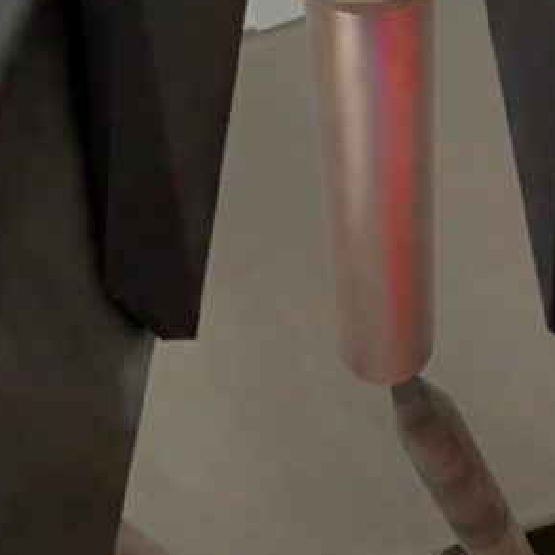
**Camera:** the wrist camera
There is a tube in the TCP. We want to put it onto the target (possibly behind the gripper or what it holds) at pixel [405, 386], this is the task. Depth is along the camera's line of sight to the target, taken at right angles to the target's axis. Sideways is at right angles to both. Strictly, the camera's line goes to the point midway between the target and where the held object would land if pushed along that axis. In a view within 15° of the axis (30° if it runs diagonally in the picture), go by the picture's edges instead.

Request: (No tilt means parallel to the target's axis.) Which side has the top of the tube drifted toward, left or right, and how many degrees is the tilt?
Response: Right, 14.1°
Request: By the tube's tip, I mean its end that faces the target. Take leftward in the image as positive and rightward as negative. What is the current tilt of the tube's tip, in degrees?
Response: 14.1°
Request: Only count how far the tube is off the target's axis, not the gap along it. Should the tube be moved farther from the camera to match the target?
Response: No
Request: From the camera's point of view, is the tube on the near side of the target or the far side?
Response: The far side.
